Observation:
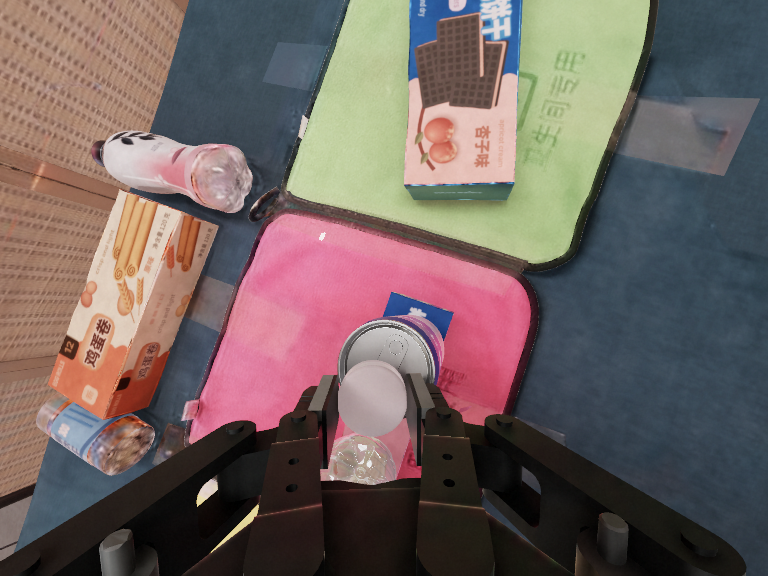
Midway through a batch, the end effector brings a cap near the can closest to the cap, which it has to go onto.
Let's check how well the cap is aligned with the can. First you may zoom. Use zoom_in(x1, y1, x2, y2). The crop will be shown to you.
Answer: zoom_in(270, 290, 480, 500)
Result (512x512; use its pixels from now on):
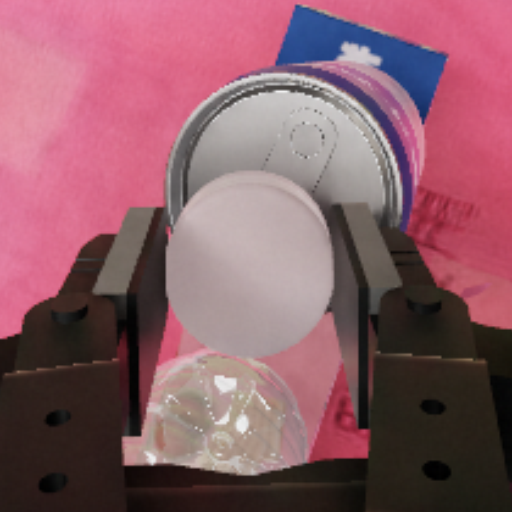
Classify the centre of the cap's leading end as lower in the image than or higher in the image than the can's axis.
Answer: lower
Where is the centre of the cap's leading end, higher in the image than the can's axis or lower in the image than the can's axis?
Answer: lower
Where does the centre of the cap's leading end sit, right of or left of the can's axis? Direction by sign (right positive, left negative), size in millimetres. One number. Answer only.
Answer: -4.8
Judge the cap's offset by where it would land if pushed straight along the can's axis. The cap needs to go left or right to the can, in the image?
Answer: Right
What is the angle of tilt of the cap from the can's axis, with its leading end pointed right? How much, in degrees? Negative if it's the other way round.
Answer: -13
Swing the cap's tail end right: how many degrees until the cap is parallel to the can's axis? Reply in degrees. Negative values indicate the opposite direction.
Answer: -13
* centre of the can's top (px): x=281, y=193
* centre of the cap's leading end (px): x=251, y=250
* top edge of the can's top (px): x=281, y=90
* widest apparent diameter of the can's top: 209 px
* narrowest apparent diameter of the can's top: 196 px
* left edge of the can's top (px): x=184, y=189
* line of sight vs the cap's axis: 15°
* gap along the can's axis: 6.7 mm
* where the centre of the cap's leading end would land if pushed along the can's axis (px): x=259, y=242
